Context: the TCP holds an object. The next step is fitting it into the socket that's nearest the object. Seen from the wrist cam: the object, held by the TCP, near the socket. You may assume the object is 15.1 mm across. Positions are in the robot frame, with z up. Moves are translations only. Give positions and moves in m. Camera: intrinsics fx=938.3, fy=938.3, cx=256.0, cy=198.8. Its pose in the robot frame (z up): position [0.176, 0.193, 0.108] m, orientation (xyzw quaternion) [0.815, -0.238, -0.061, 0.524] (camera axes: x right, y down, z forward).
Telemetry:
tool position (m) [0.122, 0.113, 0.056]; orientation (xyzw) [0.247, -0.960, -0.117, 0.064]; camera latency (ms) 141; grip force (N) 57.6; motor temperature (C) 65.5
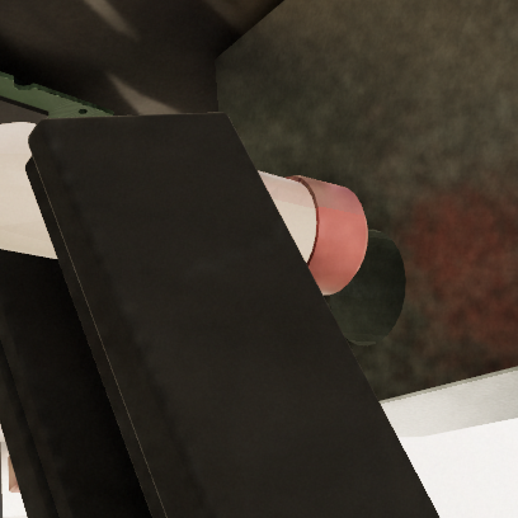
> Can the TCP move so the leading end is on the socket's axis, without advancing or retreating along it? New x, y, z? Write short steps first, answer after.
Now at [0.122, 0.113, 0.056]
Move by [-0.008, -0.004, 0.002]
x: 0.122 - 0.008 = 0.114
y: 0.113 - 0.004 = 0.109
z: 0.056 + 0.002 = 0.058
Final answer: [0.114, 0.109, 0.058]

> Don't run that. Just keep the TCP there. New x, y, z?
[0.122, 0.113, 0.056]
